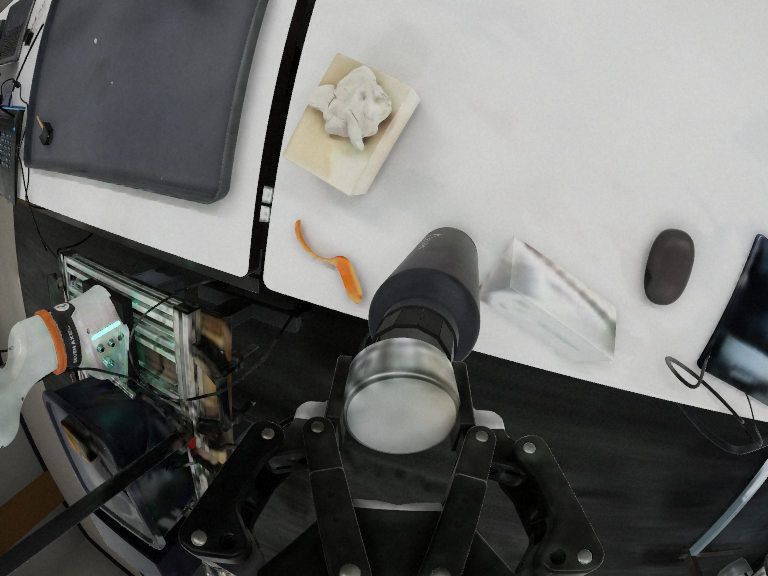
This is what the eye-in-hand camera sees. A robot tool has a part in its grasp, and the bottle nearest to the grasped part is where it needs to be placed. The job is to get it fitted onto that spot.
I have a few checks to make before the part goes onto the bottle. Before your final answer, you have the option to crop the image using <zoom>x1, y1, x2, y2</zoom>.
<zoom>300, 290, 460, 450</zoom>
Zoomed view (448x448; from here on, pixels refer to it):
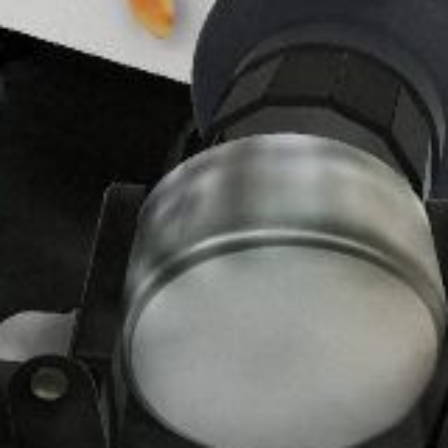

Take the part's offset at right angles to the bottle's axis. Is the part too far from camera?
Yes

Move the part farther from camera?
No

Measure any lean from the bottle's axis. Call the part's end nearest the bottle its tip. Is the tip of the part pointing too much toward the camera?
Yes

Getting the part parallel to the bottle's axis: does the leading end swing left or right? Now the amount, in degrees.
Right, 15°

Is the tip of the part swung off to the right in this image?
No.

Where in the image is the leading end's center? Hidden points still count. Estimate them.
[281, 259]

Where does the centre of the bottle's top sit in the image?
[301, 208]

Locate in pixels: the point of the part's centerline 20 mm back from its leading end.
[283, 343]

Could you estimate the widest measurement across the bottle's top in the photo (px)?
246 px

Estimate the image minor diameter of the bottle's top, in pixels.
208 px

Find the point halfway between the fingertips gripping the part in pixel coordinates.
[284, 221]

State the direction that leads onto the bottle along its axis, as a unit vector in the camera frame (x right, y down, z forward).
[0.24, -0.28, 0.93]

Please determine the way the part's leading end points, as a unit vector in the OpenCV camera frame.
[0.02, -0.41, 0.91]

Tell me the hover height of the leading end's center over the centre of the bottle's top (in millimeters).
14 mm
